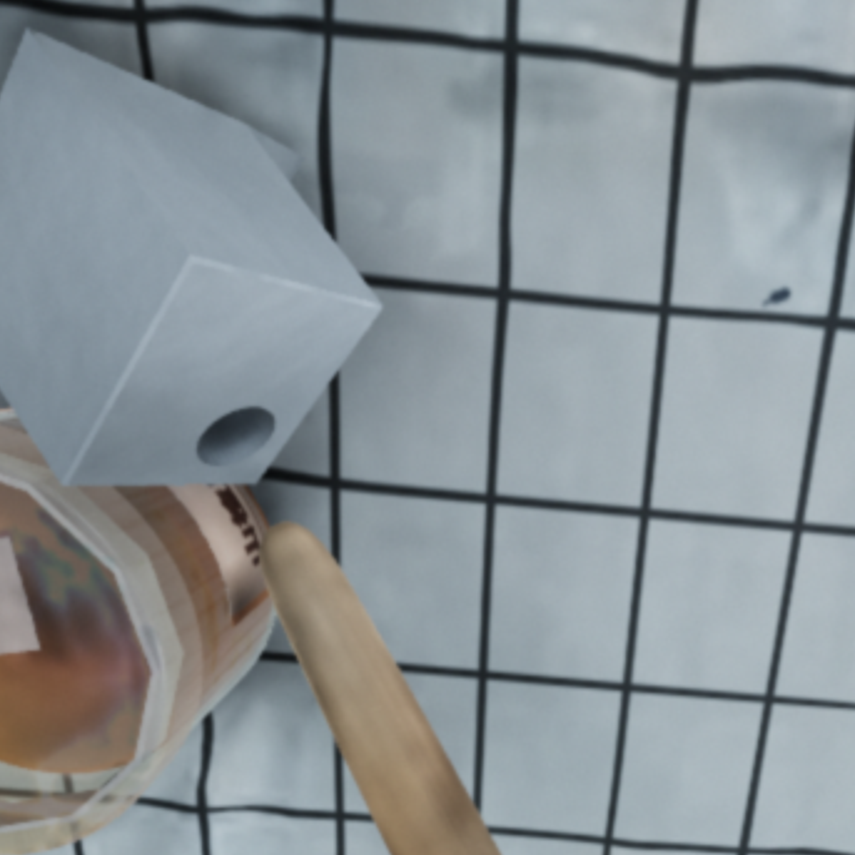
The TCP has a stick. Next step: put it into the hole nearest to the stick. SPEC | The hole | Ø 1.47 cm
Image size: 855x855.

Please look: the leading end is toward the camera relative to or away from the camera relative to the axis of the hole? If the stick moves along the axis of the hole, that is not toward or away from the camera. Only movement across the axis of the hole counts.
Away

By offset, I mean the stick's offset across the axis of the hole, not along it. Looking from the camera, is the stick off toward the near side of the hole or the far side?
Far side

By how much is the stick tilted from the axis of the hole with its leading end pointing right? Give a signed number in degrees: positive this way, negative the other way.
+6.4

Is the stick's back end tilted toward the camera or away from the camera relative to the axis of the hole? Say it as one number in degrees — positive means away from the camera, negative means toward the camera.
-3.6

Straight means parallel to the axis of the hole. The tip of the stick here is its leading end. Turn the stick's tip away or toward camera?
toward

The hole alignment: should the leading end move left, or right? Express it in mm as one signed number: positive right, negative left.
+3.2

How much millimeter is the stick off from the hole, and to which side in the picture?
3.2 mm to the left

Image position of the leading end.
[279, 532]

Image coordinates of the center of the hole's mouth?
[236, 437]

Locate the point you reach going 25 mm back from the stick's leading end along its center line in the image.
[342, 653]

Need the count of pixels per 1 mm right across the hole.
5.8

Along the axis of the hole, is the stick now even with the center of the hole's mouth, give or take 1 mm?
No

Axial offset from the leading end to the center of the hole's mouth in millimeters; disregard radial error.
18.7 mm

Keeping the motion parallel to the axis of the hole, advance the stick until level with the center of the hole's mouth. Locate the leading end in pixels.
[223, 450]

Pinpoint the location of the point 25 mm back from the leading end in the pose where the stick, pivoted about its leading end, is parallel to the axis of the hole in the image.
[359, 647]

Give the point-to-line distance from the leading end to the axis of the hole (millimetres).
3.5 mm
